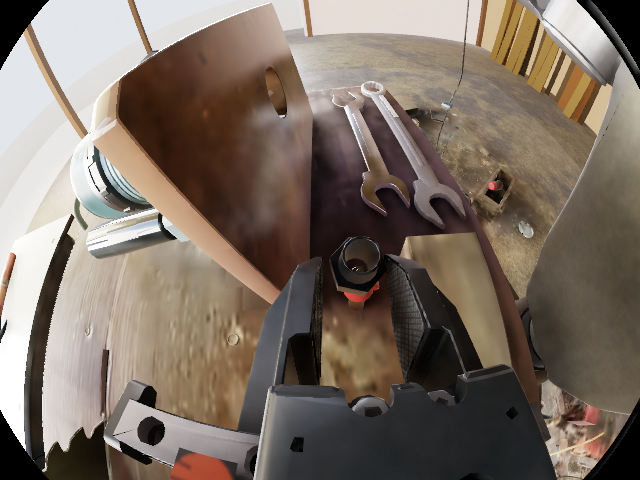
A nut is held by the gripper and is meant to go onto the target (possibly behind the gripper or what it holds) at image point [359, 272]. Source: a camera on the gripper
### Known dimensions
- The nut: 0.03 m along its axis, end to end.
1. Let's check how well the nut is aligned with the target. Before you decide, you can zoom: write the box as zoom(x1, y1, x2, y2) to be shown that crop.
zoom(310, 210, 410, 310)
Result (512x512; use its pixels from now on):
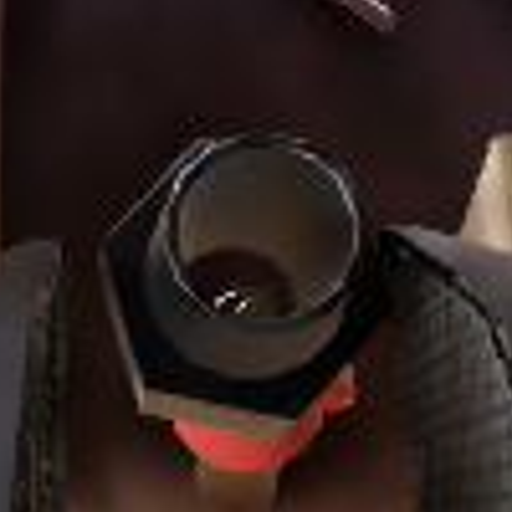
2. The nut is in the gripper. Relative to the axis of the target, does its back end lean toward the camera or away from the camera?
Toward
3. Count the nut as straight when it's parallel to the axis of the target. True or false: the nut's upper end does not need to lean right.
true
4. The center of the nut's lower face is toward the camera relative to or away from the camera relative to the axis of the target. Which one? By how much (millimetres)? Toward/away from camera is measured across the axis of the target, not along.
4.8 mm toward
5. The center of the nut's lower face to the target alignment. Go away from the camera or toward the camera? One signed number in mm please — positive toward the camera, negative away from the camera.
-4.8
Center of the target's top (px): [255, 318]
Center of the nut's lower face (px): [232, 314]
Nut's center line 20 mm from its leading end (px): [253, 263]
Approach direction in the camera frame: [0.09, 0.54, 0.84]
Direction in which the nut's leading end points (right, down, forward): [0.05, 0.32, 0.95]
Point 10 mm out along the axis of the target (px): [260, 273]
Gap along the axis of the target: 10.3 mm
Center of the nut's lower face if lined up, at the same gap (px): [261, 271]
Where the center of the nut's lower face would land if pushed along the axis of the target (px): [228, 358]
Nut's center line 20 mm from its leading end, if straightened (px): [239, 206]
